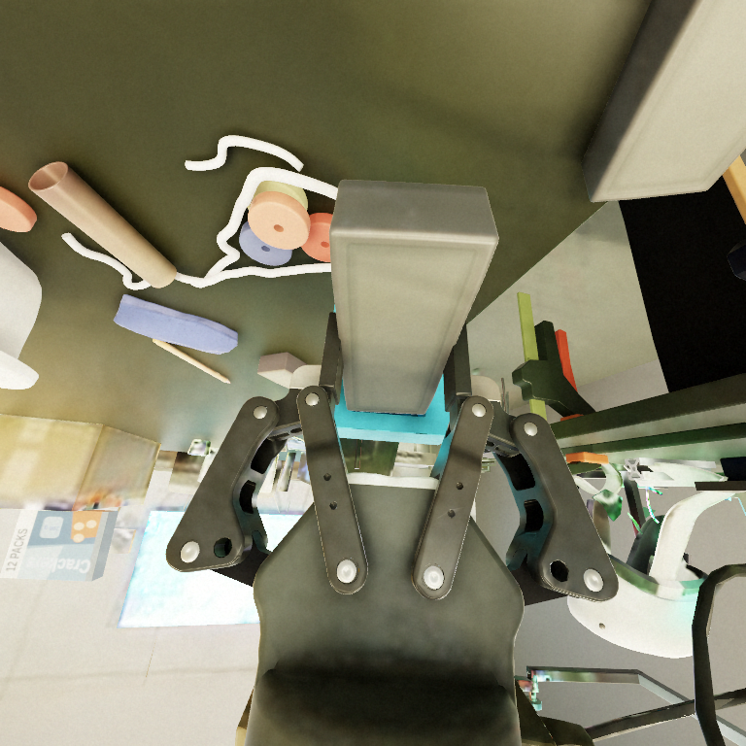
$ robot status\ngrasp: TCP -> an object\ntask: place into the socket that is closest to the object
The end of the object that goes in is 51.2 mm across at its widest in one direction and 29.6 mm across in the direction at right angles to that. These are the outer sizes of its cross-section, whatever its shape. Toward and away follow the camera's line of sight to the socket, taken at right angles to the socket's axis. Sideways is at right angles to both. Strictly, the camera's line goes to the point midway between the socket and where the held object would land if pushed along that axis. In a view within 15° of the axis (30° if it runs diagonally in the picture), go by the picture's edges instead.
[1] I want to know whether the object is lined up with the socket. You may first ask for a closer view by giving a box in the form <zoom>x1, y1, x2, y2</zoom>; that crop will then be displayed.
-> <zoom>260, 110, 660, 510</zoom>
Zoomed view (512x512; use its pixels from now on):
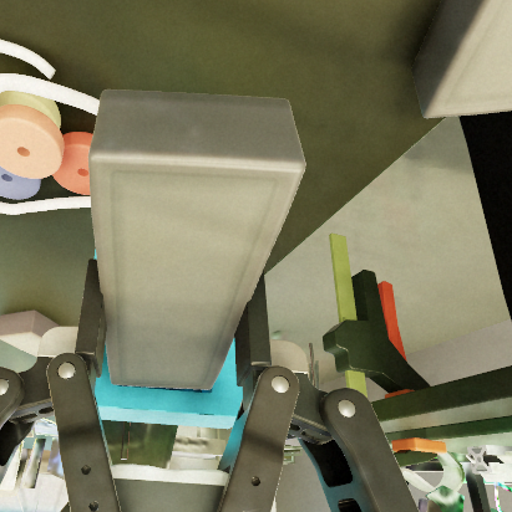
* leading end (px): [161, 362]
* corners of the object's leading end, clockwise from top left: [115, 335], [209, 340], [211, 391], [110, 386]
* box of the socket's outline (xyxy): [112, 330, 212, 393]
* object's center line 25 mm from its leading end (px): [165, 337]
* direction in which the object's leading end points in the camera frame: [-0.03, 0.52, 0.85]
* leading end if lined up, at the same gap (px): [165, 357]
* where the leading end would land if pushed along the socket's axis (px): [160, 366]
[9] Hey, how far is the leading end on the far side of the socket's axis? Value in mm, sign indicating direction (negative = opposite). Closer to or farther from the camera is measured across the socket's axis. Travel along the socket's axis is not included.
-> -4
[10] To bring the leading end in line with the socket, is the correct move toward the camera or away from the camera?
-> away
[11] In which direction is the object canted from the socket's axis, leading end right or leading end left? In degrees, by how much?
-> right, 8°
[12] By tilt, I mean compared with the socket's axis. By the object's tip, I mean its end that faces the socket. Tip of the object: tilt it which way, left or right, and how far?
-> 8° to the left
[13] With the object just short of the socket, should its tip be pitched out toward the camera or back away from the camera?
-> Back away from the camera
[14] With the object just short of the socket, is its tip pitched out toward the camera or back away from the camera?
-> Out toward the camera
